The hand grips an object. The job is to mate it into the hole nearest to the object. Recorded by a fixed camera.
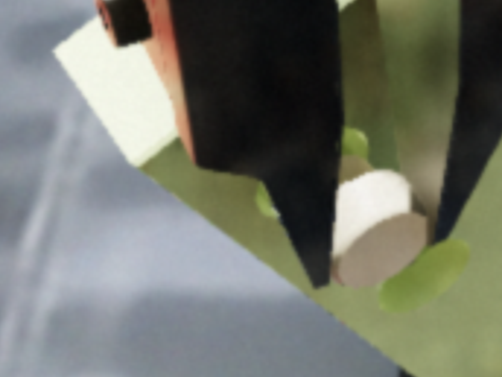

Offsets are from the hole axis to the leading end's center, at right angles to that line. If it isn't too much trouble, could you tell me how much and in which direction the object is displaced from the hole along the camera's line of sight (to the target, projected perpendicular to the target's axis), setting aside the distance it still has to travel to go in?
3.5 mm toward the camera
